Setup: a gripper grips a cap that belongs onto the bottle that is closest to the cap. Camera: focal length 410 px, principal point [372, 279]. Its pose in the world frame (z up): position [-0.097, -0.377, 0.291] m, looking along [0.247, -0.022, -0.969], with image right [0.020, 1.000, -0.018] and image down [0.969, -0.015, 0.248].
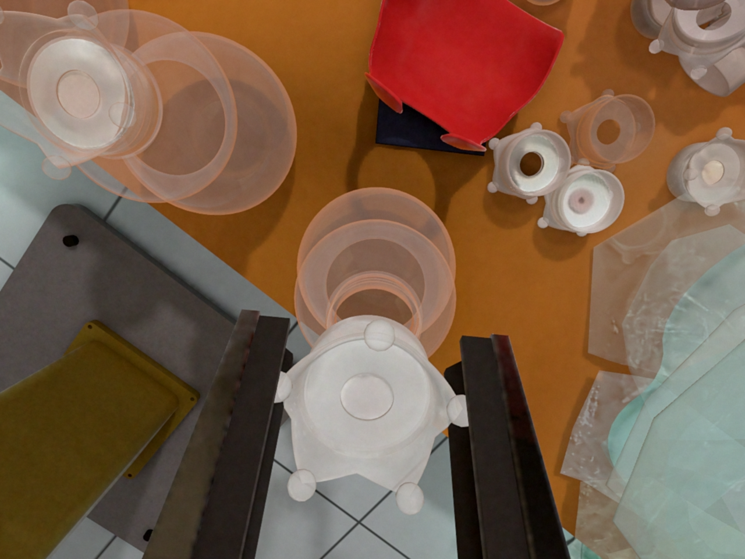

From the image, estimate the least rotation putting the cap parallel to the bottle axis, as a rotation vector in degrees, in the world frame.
[1, 1, 0]
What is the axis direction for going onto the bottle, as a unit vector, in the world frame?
[0.00, 0.00, -1.00]
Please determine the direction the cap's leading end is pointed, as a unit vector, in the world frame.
[0.02, -0.01, -1.00]
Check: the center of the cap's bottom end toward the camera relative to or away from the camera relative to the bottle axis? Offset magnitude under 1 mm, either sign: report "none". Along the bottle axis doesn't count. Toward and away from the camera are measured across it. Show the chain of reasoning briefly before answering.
Leading end at [367, 373], bottle at [373, 328]
Gap along the axis ≈ 31.7 mm
Pushed straight on, it lands at [370, 335]
Its miss has a component of 6.6 px away from the camera
Scale that way ≈ 2.41 px/mm
Offset = 6.6 / 2.41 = 2.7 mm
So: away
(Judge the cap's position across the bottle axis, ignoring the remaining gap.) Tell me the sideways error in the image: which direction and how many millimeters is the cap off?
Left, 1.0 mm
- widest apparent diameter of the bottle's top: 95 px
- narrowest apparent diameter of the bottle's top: 87 px
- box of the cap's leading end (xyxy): [306, 315, 428, 427]
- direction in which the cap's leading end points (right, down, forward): [0.01, -0.23, 0.97]
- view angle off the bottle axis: 21 degrees
